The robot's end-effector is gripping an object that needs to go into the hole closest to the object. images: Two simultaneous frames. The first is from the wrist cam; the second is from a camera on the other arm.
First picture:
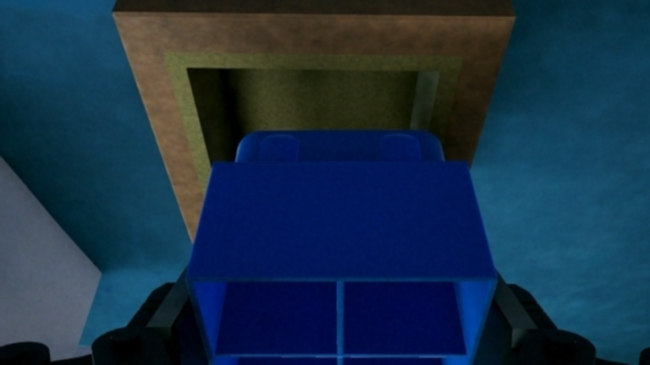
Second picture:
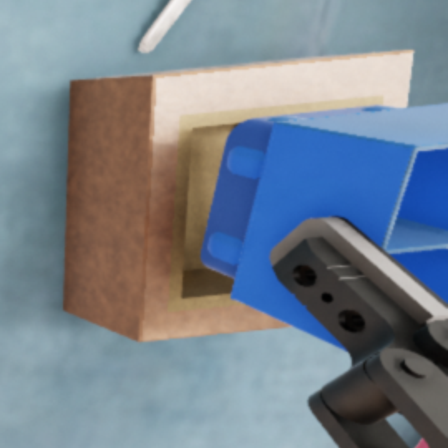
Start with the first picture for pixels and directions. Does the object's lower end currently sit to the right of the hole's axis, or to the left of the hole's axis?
right
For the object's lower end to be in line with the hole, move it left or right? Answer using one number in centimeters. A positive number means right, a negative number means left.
-0.8
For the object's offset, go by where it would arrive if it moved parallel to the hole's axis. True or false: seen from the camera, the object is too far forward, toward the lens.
False
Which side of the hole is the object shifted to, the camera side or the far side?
The far side, 9 mm.
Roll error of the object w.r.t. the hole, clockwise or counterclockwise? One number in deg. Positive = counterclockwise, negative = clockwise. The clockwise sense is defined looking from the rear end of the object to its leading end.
1
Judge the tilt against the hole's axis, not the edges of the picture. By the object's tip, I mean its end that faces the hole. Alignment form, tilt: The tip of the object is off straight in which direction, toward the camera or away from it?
The tip is off straight by 9° away from the camera.
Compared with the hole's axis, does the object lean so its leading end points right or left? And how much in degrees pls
1° left
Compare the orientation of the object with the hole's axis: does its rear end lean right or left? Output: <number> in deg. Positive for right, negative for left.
1
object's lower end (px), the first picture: (339, 204)
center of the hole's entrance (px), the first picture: (315, 153)
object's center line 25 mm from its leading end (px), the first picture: (339, 267)
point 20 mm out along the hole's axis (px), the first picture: (312, 205)
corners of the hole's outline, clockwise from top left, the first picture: (186, 67), (440, 71), (411, 217), (222, 214)
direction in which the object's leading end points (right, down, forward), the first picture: [0.01, -0.67, 0.74]
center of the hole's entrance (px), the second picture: (273, 206)
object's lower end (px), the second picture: (291, 190)
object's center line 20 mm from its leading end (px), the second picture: (355, 207)
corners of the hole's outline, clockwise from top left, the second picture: (192, 127), (369, 110), (349, 281), (181, 298)
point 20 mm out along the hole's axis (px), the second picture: (333, 215)
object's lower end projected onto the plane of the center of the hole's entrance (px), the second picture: (254, 186)
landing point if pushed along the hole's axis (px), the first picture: (339, 172)
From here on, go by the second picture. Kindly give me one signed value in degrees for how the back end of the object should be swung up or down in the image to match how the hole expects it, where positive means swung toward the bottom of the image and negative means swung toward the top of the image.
-9°
